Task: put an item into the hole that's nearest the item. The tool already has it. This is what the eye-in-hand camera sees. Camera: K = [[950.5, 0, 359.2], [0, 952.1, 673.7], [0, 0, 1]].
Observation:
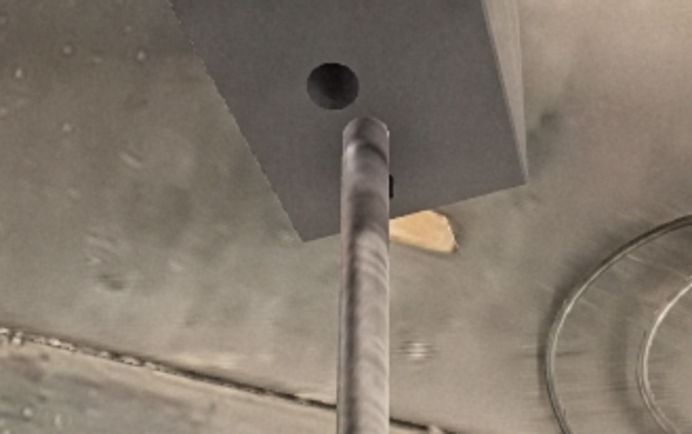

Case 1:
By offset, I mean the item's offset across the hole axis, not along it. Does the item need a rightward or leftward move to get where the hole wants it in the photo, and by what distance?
Leftward, 5.2 mm
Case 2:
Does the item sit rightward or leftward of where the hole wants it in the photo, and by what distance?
Rightward, 5.2 mm
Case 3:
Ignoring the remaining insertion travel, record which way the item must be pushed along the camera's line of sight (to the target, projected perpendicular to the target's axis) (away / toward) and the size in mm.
Away, 4.8 mm
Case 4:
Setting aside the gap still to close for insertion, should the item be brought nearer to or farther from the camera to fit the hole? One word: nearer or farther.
farther
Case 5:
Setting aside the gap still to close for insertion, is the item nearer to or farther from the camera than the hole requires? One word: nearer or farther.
nearer
